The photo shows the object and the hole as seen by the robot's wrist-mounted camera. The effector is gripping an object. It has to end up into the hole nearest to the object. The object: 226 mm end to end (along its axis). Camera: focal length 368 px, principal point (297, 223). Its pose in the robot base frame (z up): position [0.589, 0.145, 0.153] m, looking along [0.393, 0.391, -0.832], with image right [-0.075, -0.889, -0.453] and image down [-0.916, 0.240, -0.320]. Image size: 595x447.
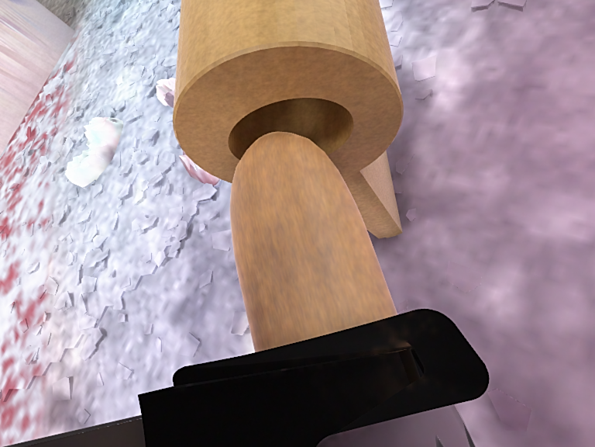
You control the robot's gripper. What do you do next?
Tilt the object's rear end 11.3° left and 2.5° closer to the camera, pivoting on its leading end. Move the object 5.1 mm right and 1.2 mm farther from the camera. Then guide it straight in.
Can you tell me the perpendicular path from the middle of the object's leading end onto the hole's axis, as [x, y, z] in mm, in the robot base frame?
[0.0, -3.9, -3.4]
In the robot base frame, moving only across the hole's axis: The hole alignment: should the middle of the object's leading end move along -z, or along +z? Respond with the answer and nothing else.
-z
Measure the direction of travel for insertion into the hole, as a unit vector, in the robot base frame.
[1.00, 0.00, 0.00]
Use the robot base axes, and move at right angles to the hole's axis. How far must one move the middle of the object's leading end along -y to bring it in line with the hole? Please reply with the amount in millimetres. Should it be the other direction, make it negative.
3.9
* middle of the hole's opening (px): (289, 137)
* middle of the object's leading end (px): (268, 139)
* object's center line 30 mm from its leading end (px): (303, 257)
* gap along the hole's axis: 1.1 mm
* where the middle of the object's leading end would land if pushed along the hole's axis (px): (268, 135)
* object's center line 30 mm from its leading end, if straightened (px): (275, 260)
